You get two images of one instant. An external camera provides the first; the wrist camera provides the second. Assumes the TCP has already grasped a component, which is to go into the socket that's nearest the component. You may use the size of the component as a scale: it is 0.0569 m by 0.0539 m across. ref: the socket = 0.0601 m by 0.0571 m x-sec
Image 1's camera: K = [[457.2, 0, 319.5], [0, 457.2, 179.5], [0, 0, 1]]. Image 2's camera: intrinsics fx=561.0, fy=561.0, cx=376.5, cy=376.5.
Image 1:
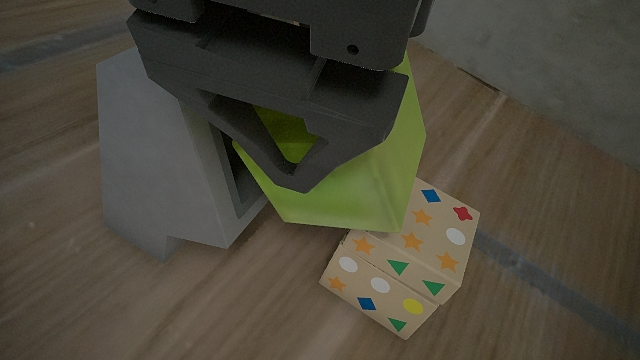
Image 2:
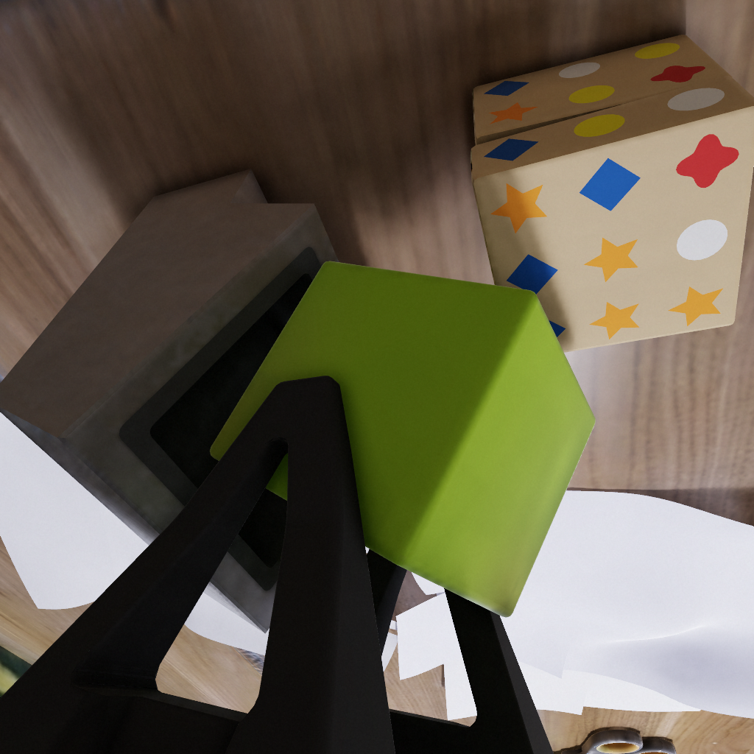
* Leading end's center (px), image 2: (332, 403)
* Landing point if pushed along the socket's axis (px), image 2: (311, 397)
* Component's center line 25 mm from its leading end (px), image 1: (331, 139)
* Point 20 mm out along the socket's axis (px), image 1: (301, 120)
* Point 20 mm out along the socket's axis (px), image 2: (344, 443)
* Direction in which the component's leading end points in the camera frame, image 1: [-0.89, -0.05, 0.46]

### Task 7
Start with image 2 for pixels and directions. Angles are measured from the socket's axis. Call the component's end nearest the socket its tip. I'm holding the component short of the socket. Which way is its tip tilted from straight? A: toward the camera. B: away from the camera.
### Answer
B
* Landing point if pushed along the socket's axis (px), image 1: (267, 137)
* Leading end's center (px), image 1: (282, 138)
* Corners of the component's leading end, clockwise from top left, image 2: (323, 257), (422, 369), (340, 523), (203, 452)
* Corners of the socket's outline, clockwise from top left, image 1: (206, 83), (283, 33), (302, 140), (241, 206)

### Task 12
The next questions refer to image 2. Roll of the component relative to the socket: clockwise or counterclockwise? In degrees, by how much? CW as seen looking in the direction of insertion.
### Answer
Counterclockwise, 18 deg

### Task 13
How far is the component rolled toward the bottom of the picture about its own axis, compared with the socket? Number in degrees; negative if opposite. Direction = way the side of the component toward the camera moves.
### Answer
18
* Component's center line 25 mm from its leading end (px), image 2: (404, 430)
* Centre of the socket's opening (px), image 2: (288, 425)
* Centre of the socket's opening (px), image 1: (263, 117)

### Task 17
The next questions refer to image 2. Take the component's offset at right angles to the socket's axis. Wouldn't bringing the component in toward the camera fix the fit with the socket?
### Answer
Yes

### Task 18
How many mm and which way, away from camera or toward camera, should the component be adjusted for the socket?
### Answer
5.4 mm toward the camera.

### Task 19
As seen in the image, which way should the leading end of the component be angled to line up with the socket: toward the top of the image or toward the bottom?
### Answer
bottom
